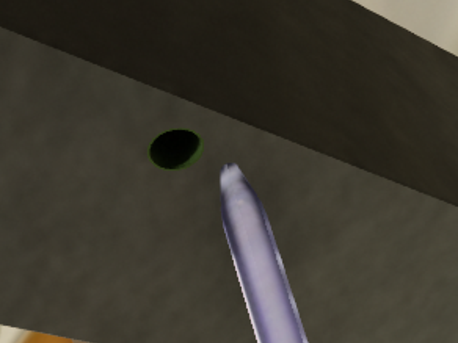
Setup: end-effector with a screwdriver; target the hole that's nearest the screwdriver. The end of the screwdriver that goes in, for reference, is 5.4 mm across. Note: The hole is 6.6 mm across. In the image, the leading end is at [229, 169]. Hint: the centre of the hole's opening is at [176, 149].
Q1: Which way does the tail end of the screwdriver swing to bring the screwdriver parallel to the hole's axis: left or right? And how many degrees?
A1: 1.0° right
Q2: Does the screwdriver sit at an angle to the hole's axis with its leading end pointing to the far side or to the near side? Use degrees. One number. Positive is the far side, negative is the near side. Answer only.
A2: -2.5
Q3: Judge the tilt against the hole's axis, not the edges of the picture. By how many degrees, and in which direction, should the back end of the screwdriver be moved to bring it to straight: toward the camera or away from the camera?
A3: 2.5°, toward the camera
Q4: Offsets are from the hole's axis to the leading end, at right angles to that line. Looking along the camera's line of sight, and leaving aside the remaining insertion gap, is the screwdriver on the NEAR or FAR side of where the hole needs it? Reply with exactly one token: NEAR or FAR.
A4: NEAR
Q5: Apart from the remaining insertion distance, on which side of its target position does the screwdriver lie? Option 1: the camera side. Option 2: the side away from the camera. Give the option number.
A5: 1
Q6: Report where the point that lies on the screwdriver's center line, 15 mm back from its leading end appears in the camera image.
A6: [260, 268]
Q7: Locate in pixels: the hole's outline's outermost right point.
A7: [201, 142]
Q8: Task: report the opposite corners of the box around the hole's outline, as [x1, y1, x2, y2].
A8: [149, 129, 202, 169]
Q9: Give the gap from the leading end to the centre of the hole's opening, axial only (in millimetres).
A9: 9.7
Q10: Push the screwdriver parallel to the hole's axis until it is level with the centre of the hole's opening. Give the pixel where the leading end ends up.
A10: [209, 112]
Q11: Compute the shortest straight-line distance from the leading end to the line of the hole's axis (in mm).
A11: 7.0
